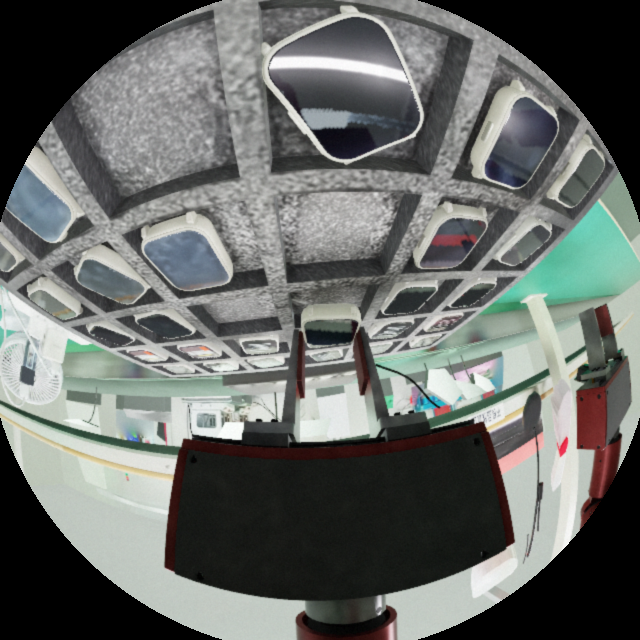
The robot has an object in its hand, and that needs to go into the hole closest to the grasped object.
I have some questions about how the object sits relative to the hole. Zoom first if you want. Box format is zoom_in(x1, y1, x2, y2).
zoom_in(230, 220, 440, 430)
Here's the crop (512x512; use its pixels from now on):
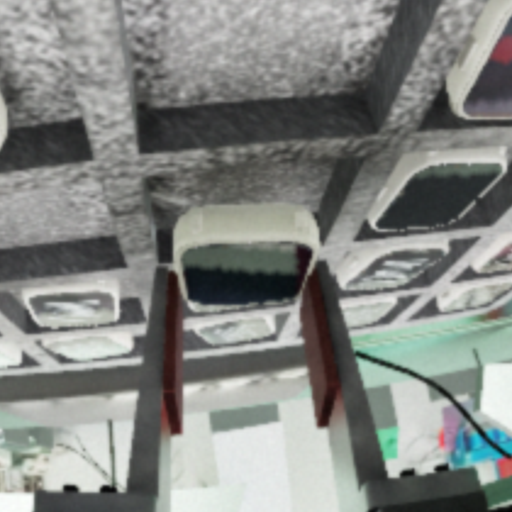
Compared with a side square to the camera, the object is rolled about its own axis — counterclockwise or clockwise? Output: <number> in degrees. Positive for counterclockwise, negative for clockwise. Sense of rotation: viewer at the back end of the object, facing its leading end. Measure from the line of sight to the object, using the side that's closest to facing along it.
-3
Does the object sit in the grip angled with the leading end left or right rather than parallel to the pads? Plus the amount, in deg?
0°
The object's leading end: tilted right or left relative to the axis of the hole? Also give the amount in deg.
right, 5°
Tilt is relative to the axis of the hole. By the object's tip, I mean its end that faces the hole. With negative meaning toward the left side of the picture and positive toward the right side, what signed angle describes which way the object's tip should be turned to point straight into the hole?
-5°
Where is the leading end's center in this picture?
(243, 238)
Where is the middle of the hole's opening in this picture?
(248, 216)
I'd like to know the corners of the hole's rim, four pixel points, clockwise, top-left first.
(139, 176), (368, 155), (324, 245), (156, 264)
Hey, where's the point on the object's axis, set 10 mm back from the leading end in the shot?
(245, 270)
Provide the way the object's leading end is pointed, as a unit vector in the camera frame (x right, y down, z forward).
[-0.03, -0.90, 0.44]
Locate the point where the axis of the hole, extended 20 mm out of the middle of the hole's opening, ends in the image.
(259, 279)
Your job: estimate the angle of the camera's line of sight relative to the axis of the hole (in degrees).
64°
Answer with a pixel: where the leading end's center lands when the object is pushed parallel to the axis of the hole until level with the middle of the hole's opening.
(239, 217)
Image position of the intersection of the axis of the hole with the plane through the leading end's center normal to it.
(252, 238)
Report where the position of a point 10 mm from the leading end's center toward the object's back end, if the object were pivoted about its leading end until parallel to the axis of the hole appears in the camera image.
(248, 270)
